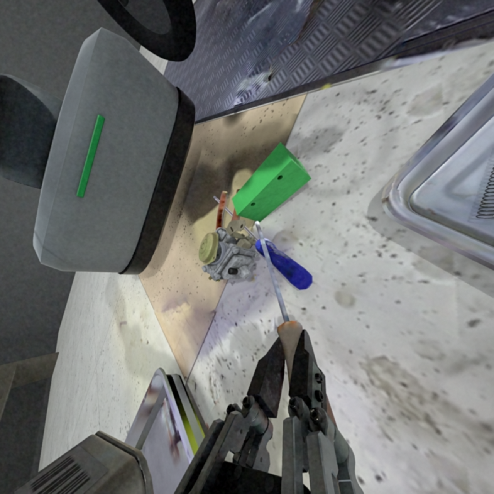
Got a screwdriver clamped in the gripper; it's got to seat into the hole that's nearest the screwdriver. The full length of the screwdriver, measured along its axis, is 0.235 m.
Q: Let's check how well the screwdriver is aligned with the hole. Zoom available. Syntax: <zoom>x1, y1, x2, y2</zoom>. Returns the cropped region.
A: <zoom>210, 160, 310, 260</zoom>
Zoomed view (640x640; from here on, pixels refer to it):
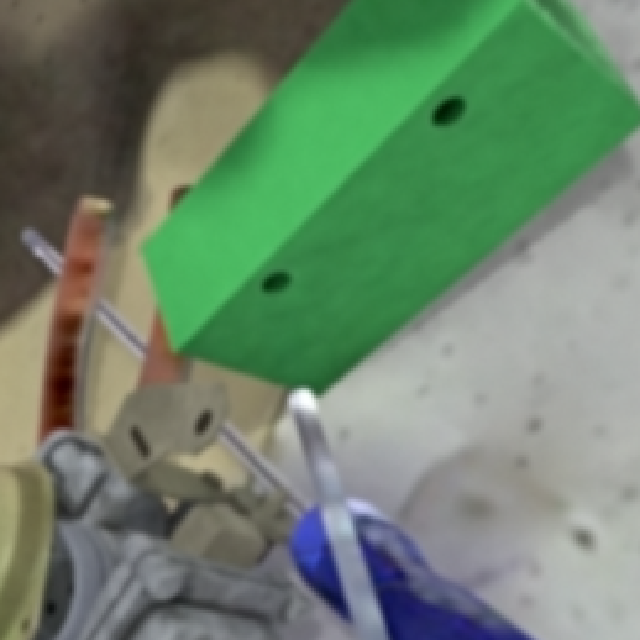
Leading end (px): (299, 396)
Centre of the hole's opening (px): (276, 282)
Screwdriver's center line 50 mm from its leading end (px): (350, 580)
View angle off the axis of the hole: 52°
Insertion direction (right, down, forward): [-0.27, -0.87, 0.41]
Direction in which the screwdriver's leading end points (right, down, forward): [-0.17, -0.83, 0.53]
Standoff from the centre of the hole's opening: 26 mm
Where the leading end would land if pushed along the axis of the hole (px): (267, 309)
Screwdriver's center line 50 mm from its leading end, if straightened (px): (371, 589)

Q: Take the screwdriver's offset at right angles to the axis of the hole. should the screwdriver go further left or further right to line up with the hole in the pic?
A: further right

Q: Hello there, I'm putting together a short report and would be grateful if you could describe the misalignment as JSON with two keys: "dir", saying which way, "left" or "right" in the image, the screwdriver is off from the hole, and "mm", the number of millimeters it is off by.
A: {"dir": "left", "mm": 4}

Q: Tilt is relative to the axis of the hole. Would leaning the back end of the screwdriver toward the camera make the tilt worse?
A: Yes

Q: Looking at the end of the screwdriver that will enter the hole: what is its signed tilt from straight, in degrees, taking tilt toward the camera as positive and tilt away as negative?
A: -9°

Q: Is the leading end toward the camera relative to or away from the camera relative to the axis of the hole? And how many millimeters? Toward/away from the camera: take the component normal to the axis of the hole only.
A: Away, 8 mm

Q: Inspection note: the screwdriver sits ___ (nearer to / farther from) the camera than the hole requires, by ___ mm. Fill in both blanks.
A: Farther from, 8 mm

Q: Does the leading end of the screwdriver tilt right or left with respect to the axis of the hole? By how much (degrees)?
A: Right, 4°

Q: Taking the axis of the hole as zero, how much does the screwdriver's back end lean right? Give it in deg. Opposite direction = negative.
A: -4
